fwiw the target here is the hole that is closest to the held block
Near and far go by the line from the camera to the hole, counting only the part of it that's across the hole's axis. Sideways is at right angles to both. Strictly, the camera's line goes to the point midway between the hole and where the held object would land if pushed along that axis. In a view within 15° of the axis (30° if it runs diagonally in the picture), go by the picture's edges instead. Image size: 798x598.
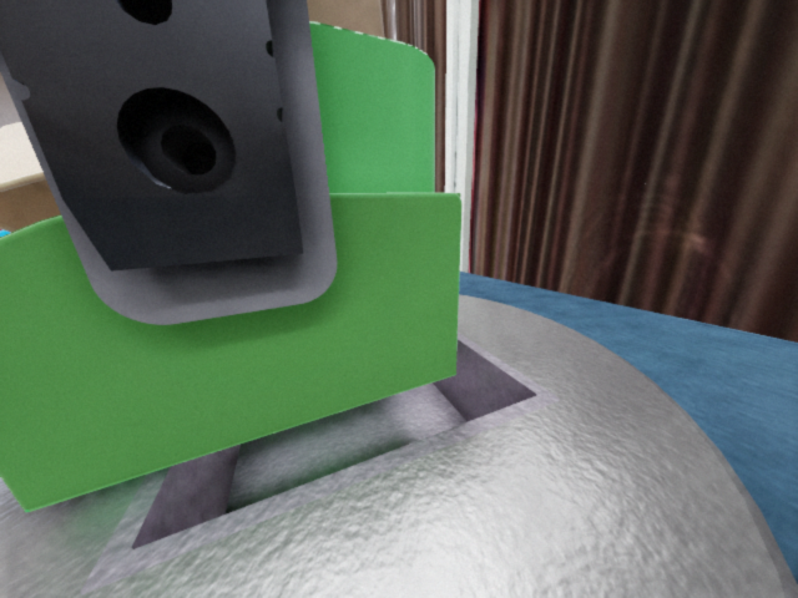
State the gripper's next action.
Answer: Shift the held block 13.8 mm right and 6.8 mm toward the camera. Then slide it straight in.

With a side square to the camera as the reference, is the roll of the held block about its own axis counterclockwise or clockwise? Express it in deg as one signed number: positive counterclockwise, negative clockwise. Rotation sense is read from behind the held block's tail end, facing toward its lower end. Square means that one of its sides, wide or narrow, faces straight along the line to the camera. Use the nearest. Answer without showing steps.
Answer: -2
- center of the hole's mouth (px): [348, 357]
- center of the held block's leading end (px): [292, 345]
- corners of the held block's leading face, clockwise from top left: [187, 326], [368, 297], [457, 376], [22, 516]
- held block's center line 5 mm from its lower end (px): [288, 329]
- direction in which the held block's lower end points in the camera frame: [0.04, 0.95, 0.31]
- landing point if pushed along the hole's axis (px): [294, 356]
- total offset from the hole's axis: 15.4 mm
